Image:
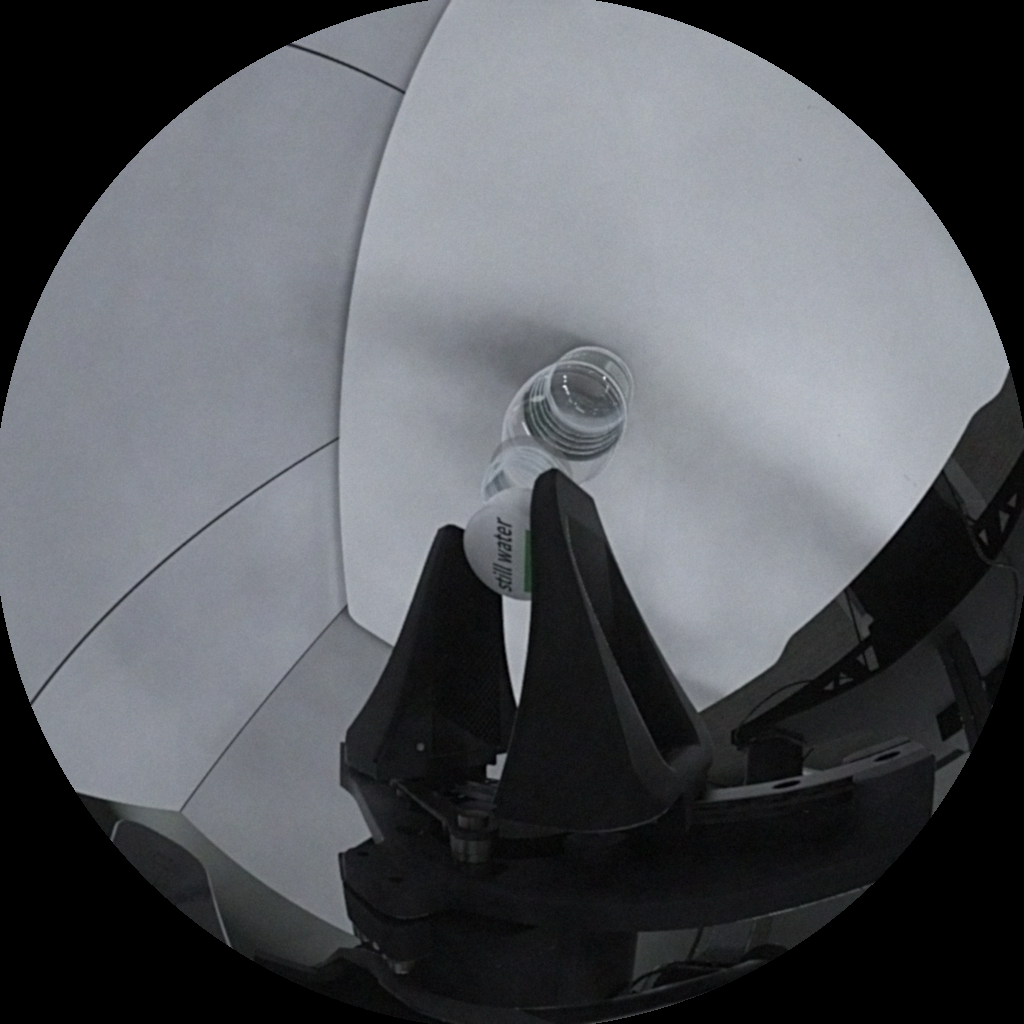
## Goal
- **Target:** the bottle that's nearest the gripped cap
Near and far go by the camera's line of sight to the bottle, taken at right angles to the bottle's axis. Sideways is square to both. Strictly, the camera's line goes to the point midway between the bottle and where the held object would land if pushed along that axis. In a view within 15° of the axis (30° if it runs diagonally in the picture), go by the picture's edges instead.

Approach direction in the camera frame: [0.35, -0.53, 0.78]
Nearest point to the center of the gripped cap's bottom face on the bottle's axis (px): (497, 523)
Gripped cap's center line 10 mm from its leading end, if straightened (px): (516, 557)
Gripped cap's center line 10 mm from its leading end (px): (513, 553)
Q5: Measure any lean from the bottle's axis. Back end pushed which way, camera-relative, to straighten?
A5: Away from the camera.
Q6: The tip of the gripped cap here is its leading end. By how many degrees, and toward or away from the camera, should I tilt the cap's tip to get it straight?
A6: 3 degrees, toward the camera.
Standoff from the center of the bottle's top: 14.1 mm
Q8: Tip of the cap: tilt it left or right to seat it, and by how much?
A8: Left by 7°
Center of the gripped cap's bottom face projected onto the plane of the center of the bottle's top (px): (541, 511)
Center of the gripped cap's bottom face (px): (528, 536)
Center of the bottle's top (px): (513, 500)
